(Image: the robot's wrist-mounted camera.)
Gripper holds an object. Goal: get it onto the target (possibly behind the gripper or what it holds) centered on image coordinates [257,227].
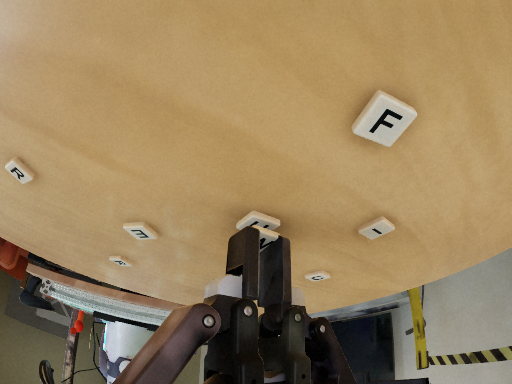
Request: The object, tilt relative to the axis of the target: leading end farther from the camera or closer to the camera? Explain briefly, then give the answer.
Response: If it were straight, the object would be seen about 64° from end-on
It's seen about 56° from end-on
Its back end leans 64 - 56 = 8° closer to the camera, so its leading end points farther from the camera
So: Farther
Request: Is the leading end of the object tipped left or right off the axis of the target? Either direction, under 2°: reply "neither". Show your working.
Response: Leading end at (257, 237)
10 mm back along its center line: (259, 252)
If it were straight, that would be at (257, 253)
The difference has a component of 2.3 px right
At about 1.83 px/mm, that's 2.3 / 1.83 = 1.3 mm
Its back end leans asin(1.3 / 10) = 7° that way, so its leading end points left
So: Left
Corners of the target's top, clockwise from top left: (235, 228), (253, 215), (281, 226), (262, 237)
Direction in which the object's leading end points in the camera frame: [-0.09, -0.71, 0.70]
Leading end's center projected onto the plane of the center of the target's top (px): (257, 230)
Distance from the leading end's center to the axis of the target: 3.6 mm
